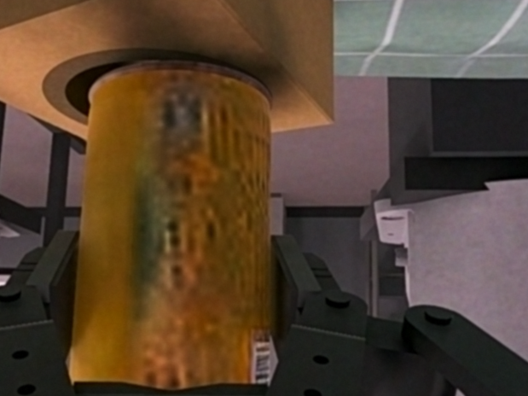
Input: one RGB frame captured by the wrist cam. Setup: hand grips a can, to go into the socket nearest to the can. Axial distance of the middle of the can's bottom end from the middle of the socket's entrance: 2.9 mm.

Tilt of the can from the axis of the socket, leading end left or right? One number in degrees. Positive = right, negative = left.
-0.4
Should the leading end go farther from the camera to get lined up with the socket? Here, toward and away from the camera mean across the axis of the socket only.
yes
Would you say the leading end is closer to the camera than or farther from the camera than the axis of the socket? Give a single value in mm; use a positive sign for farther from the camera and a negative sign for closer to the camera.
-9.3
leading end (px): x=181, y=101
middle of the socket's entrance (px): x=158, y=103
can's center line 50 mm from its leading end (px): x=173, y=282
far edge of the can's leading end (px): x=178, y=132
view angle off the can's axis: 67.7°
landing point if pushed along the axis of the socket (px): x=181, y=91
